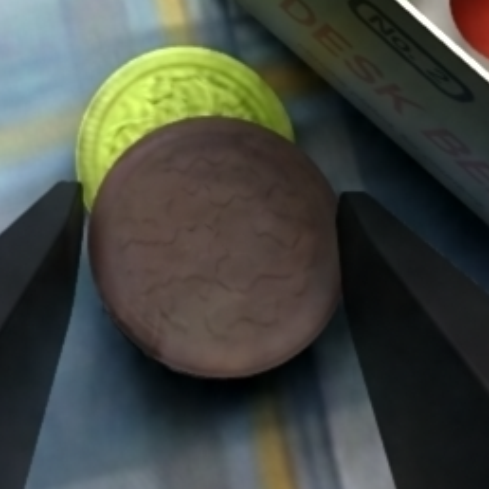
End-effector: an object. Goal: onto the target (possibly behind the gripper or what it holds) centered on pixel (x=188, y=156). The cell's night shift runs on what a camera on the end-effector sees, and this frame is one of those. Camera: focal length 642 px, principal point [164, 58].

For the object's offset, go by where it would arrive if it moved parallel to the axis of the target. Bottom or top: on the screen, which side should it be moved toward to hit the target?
top
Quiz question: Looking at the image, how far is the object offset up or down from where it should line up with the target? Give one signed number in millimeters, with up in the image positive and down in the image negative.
-15 mm
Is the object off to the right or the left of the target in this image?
The right
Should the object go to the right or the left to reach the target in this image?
The left
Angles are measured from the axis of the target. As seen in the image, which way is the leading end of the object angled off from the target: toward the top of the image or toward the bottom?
bottom
